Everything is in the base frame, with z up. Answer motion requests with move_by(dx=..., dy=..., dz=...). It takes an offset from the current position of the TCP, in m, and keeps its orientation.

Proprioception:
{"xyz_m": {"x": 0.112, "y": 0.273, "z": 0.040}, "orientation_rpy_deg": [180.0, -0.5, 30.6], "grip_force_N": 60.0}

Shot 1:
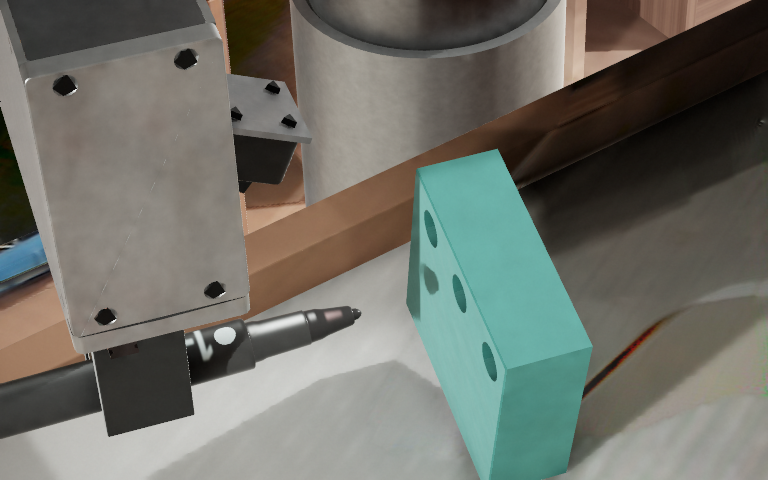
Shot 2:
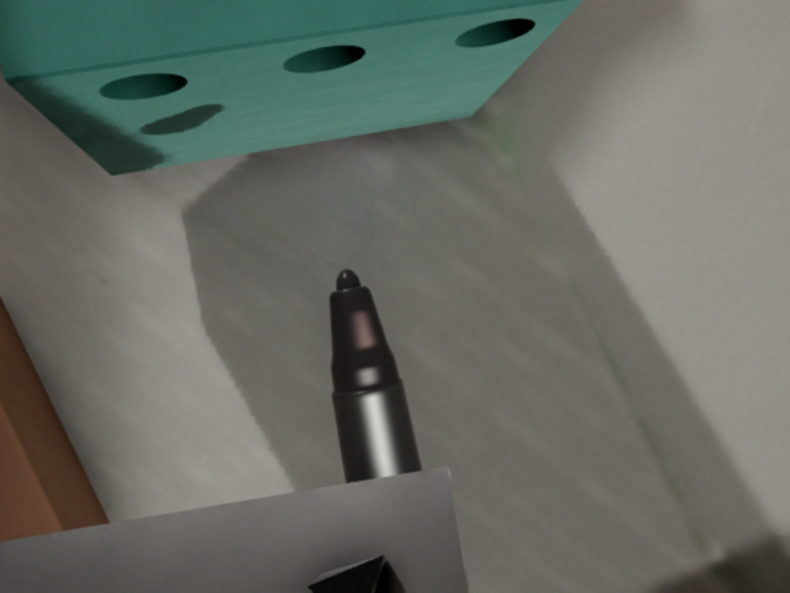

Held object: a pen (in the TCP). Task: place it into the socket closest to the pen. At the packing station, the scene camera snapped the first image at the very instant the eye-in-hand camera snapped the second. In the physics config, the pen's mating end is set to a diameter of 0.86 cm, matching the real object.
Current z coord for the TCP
0.040
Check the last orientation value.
[180.0, -0.5, 30.6]
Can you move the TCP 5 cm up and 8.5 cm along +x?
move_by(dx=0.085, dy=0.000, dz=0.050)
